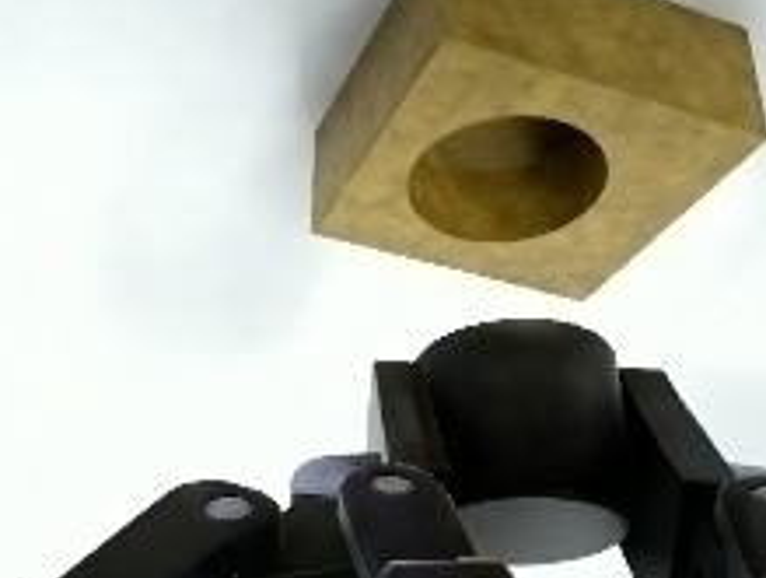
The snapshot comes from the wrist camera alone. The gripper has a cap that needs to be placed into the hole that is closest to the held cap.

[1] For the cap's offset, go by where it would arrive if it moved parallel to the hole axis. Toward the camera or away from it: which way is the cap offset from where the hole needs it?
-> Away

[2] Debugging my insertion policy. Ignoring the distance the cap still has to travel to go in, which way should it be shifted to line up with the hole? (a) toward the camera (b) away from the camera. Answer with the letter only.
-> a

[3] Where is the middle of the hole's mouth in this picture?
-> [505, 184]

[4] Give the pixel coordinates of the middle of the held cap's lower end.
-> [511, 367]

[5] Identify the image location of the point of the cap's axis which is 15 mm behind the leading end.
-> [517, 460]

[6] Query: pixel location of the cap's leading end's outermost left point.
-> [409, 374]

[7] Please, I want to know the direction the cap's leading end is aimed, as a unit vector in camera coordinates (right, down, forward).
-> [0.05, -0.89, 0.46]

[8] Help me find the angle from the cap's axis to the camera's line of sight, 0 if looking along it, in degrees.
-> 62

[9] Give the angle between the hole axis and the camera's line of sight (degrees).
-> 52

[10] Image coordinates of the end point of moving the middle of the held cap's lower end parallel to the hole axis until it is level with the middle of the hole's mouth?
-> [501, 202]

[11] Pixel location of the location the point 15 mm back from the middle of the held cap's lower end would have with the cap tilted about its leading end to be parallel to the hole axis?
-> [517, 459]

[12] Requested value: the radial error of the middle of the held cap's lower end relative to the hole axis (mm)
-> 4.8
